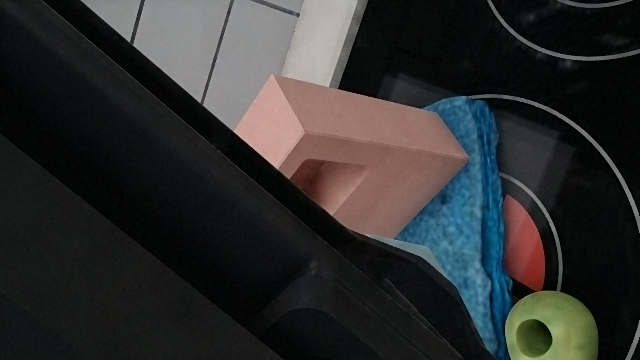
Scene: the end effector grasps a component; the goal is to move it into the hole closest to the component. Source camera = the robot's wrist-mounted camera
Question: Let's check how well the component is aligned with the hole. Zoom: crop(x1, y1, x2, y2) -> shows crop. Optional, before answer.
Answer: crop(130, 10, 480, 360)
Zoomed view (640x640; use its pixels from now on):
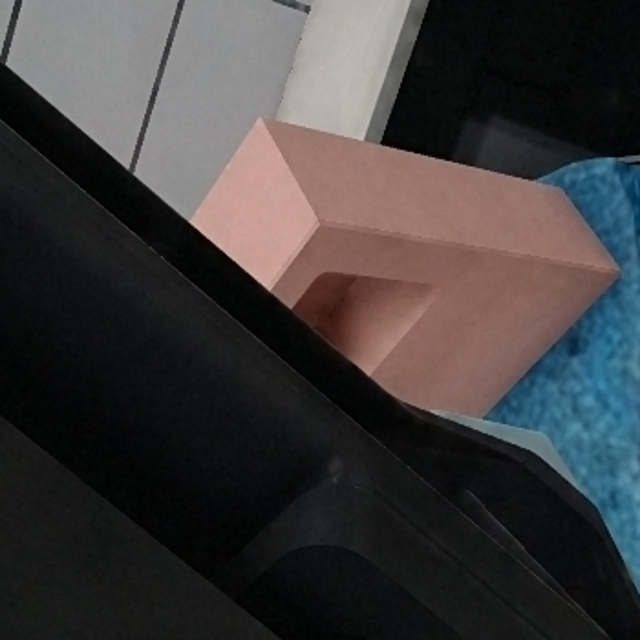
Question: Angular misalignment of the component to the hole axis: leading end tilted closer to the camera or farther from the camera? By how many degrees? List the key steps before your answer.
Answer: If it were straight, the component would be seen about 67° from end-on
It's seen about 62° from end-on
Its tail end leans 67 - 62 = 5° closer to the camera, so its leading end points farther from the camera
Answer: Farther, 5°
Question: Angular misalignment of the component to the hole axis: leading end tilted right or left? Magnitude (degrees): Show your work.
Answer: Leading end at (429, 476)
10 mm back along its center line: (463, 540)
If it were straight, that would be at (465, 542)
The difference has a component of 1.2 px left
At about 8.12 px/mm, that's 1.2 / 8.12 = 0.1 mm
Its tail end leans asin(0.1 / 10) = 1° that way, so its leading end points right
Answer: Right, 1°
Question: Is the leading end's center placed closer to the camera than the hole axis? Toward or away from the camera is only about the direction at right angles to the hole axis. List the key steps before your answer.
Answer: Leading end at (429, 476), hole at (338, 338)
Gap along the axis ≈ 31.6 mm
Pushed straight in, it lands at (331, 295)
Its miss has a component of 41.6 px closer to the camera
Scale that way ≈ 3.64 px/mm
Offset = 41.6 / 3.64 = 11.4 mm
Answer: Yes
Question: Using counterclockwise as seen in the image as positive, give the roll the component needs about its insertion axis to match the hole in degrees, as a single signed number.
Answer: 6
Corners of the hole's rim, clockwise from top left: (322, 269), (446, 286), (351, 396), (227, 391)
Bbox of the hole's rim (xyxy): [227, 269, 446, 396]
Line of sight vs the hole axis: 59°
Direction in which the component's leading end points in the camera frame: [-0.37, -0.71, 0.60]
